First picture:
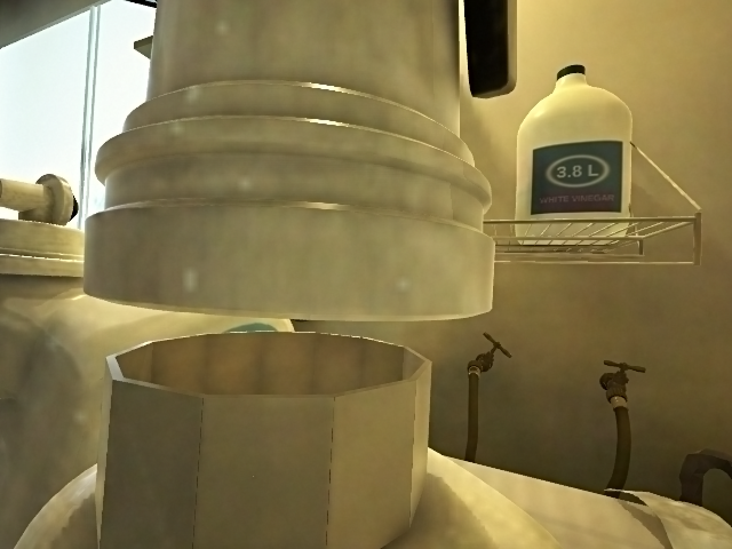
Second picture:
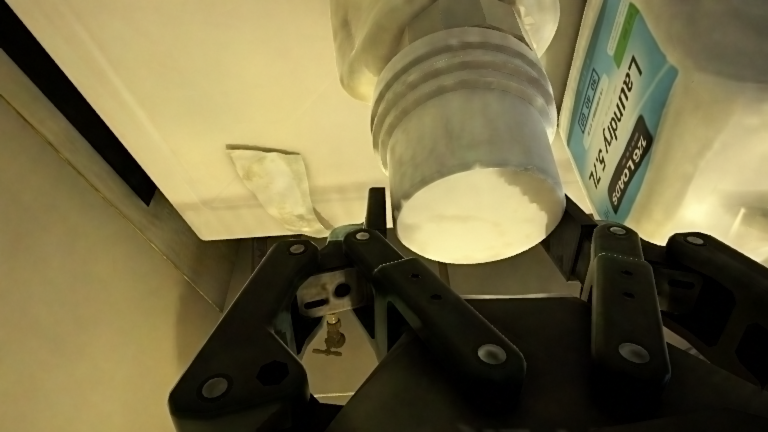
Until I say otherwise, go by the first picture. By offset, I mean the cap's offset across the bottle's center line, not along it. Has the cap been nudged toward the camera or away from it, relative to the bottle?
Toward it

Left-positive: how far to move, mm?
3.5 mm

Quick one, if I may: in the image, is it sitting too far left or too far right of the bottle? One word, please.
right
